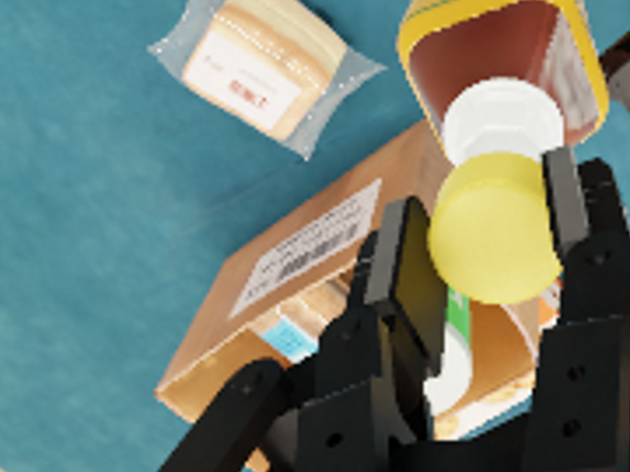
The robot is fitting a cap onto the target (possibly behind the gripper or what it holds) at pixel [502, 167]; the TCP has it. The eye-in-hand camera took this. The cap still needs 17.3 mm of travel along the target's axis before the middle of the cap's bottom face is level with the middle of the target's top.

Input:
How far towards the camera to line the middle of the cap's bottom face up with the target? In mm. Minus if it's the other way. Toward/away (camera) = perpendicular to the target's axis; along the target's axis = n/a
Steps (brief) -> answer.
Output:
Leading end at (502, 212), target at (502, 167)
Gap along the axis ≈ 17.3 mm
Pushed straight on, it lands at (502, 174)
Its miss has a component of 6.8 px farther from the camera
Scale that way ≈ 3.38 px/mm
Offset = 6.8 / 3.38 = 2.0 mm
So: 2.0

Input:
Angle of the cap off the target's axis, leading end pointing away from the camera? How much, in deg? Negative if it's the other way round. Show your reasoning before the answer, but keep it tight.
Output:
If it were straight, the cap would be seen about 34° from end-on
It's seen about 25° from end-on
Its rear end leans 34 - 25 = 9° closer to the camera, so its leading end points farther from the camera
So: 9

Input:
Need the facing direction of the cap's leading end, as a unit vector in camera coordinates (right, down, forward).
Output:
[0.07, -0.37, 0.93]
